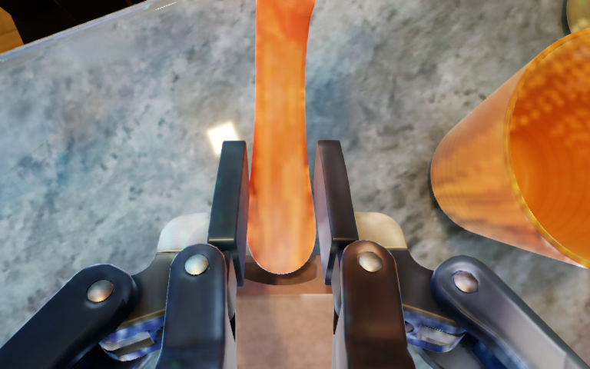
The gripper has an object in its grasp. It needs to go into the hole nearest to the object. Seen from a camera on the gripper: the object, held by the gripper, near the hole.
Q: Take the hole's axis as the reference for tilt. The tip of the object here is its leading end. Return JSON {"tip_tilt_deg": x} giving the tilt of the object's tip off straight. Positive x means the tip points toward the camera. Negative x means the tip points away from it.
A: {"tip_tilt_deg": -9}

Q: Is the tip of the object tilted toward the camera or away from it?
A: away

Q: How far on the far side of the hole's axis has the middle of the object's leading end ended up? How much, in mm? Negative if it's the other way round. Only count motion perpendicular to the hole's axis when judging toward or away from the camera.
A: -1.9

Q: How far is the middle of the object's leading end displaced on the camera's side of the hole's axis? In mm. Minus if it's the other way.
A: +1.9

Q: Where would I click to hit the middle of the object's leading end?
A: (280, 267)

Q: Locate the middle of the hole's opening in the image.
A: (279, 273)

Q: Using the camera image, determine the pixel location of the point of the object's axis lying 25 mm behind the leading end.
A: (281, 216)

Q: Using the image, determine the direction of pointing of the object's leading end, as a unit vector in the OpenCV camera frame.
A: [-0.04, 0.81, 0.59]

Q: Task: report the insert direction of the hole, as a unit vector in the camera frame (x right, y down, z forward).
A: [-0.04, 0.89, 0.45]

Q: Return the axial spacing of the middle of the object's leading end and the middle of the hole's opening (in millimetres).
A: 4.4

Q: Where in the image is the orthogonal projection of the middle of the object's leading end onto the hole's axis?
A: (279, 264)

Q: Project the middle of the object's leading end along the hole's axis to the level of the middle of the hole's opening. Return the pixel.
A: (279, 276)
